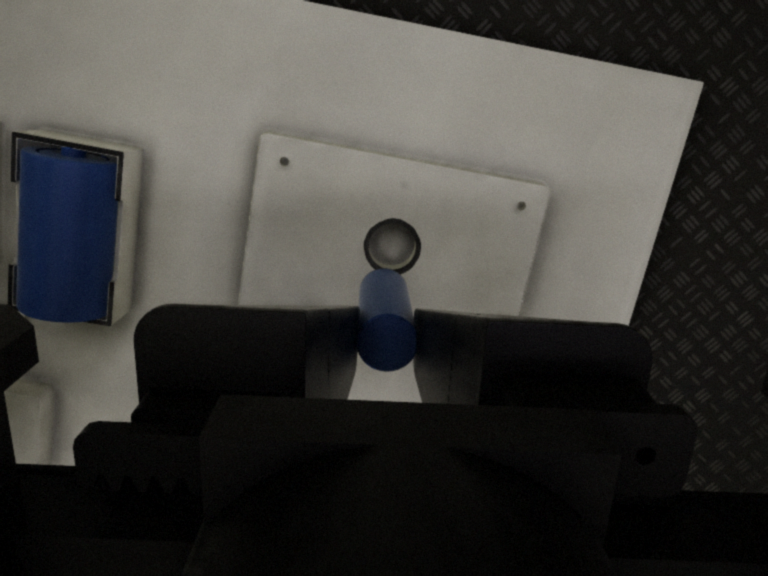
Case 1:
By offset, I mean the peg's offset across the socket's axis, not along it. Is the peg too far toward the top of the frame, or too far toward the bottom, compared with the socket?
Too far toward the bottom
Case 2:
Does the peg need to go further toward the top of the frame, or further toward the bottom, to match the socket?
Further toward the top
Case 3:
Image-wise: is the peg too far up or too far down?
Too far down
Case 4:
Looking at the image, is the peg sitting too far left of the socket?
Yes
